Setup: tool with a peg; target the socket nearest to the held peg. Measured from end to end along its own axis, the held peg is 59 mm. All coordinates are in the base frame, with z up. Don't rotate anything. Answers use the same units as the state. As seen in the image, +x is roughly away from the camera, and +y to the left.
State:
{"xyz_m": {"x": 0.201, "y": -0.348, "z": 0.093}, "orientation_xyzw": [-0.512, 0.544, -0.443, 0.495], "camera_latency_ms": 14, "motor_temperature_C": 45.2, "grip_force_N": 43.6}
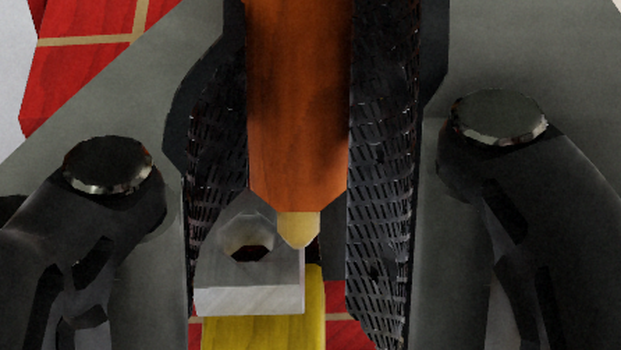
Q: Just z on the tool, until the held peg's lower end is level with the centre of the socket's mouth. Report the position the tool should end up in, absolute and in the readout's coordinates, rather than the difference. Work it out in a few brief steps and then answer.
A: Now at {"x": 0.201, "y": -0.348, "z": 0.093}
Move by {"x": 0.000, "y": 0.000, "z": -0.003}
x: 0.201 + 0.000 = 0.201
y: -0.348 + 0.000 = -0.348
z: 0.093 - 0.003 = 0.090
Answer: {"x": 0.201, "y": -0.348, "z": 0.090}
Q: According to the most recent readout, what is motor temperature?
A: 45.2 C
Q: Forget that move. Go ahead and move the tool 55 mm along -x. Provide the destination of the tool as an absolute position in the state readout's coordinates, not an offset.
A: {"x": 0.146, "y": -0.348, "z": 0.093}
